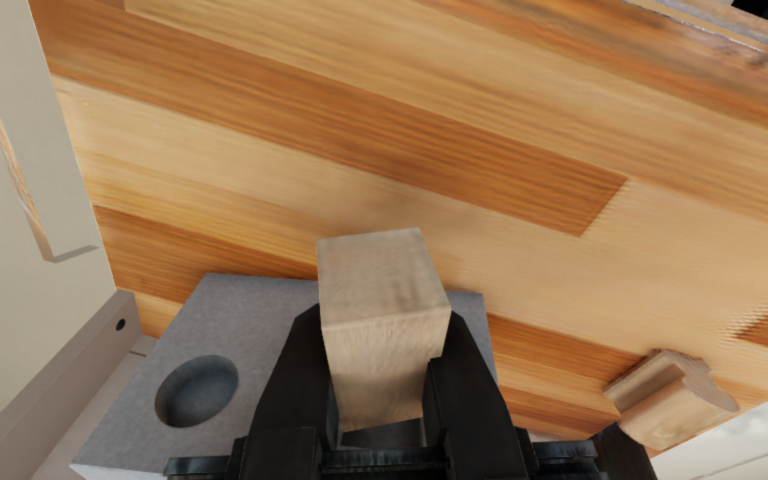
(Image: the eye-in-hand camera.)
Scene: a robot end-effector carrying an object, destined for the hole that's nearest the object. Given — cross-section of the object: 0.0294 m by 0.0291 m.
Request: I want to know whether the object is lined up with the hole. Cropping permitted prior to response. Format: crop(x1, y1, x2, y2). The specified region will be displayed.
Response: crop(200, 180, 500, 480)
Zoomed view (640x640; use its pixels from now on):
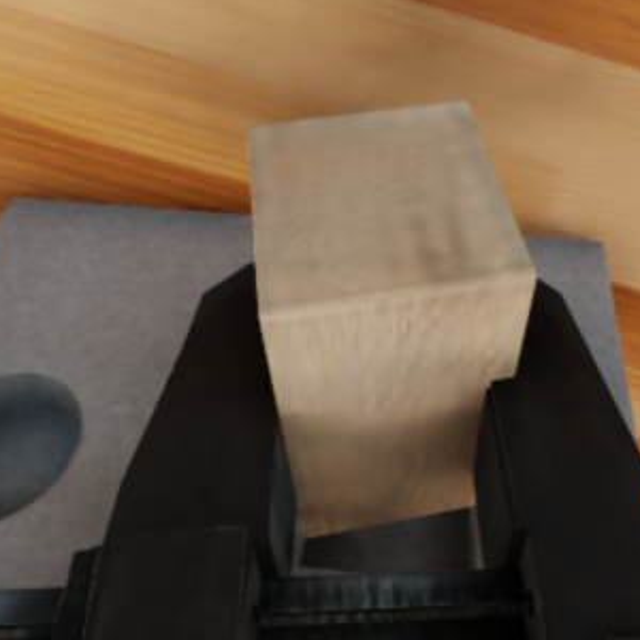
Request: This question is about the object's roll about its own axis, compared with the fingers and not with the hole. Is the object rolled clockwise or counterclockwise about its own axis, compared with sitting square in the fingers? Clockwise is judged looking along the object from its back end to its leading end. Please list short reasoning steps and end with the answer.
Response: Across its leading end, its midline runs from x=295, y=448 to x=463, y=418
Square in the fingers, that would run from x=294, y=436 to x=465, y=430
So it's rolled about 8° counterclockwise
Final answer: counterclockwise
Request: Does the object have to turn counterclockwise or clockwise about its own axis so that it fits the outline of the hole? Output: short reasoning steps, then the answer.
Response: Across its leading end, its midline runs from x=295, y=448 to x=463, y=418
Matched to the hole, that would run from x=296, y=425 to x=465, y=441
So it's rolled about 16° counterclockwise
Final answer: clockwise
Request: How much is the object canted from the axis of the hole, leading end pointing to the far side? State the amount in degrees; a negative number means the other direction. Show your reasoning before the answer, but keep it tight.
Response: Leading end at x=380, y=433
50 mm back along its center line: x=378, y=251
If it were straight, that would be at x=381, y=224
The difference has a component of 25.4 px to the near side
At about 5.69 px/mm, that's 25.4 / 5.69 = 4.5 mm
Its back end leans asin(4.5 / 50) = 5° that way, so its leading end points to the far side
Final answer: 5
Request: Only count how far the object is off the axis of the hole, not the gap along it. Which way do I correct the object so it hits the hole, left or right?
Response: right
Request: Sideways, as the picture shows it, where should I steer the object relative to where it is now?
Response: Further right
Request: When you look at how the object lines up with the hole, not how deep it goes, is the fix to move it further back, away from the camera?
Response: No
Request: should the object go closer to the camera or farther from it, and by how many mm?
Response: closer to the camera, 2.1 mm
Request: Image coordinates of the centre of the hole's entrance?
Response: x=390, y=482
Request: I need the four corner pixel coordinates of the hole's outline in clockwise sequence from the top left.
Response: x=320, y=398, x=476, y=412, x=475, y=585, x=288, y=565
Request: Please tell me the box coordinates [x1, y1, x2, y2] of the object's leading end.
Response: [287, 344, 486, 541]
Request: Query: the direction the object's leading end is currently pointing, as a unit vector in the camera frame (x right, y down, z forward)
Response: [-0.01, 0.73, 0.68]
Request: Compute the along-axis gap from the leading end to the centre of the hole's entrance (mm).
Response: 12.5 mm
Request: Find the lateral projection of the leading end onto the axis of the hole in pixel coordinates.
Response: x=390, y=445
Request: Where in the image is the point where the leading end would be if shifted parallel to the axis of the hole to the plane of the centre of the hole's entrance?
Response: x=380, y=471
